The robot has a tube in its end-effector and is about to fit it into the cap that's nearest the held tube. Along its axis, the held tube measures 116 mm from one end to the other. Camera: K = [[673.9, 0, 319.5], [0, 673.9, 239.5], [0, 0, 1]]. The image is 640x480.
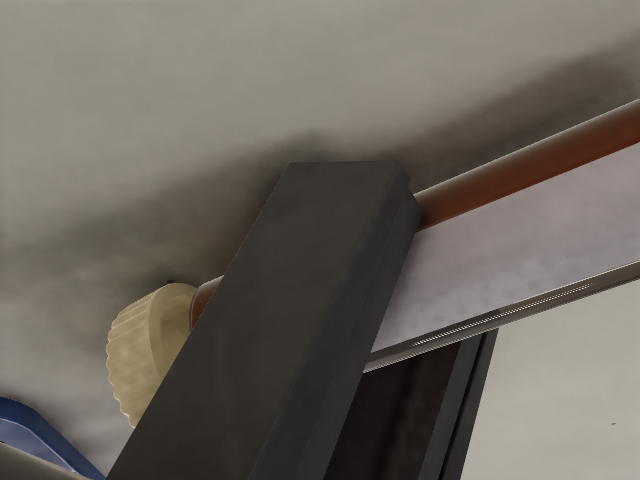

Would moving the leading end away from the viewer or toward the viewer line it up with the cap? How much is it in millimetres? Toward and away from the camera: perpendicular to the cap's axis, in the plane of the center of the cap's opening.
Away, 0.4 mm

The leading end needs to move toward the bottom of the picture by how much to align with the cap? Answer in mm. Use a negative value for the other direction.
+0.1

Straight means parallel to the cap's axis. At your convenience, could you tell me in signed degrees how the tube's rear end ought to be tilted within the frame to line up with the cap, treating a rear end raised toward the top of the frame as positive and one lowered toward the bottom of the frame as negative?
+4°

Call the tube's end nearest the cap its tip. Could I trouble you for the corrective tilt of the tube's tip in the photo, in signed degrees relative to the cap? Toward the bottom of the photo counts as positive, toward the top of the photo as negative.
+4°

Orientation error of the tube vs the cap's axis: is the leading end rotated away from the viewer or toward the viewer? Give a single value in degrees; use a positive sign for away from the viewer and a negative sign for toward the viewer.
+1

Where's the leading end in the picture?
(230, 345)

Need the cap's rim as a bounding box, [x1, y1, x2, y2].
[159, 295, 245, 424]

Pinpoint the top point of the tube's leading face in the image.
(206, 282)

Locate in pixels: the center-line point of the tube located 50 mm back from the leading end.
(461, 258)

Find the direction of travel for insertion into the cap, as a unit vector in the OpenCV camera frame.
[-0.85, 0.43, 0.32]

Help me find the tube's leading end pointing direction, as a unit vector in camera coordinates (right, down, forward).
[-0.87, 0.36, 0.34]

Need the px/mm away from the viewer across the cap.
2.6

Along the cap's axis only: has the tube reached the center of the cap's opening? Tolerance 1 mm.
No

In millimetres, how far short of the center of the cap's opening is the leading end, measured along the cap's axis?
6.8 mm

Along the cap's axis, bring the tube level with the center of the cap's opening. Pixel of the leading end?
(204, 357)

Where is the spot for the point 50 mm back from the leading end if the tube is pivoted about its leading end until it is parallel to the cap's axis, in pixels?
(454, 240)

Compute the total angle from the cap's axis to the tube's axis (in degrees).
4 degrees
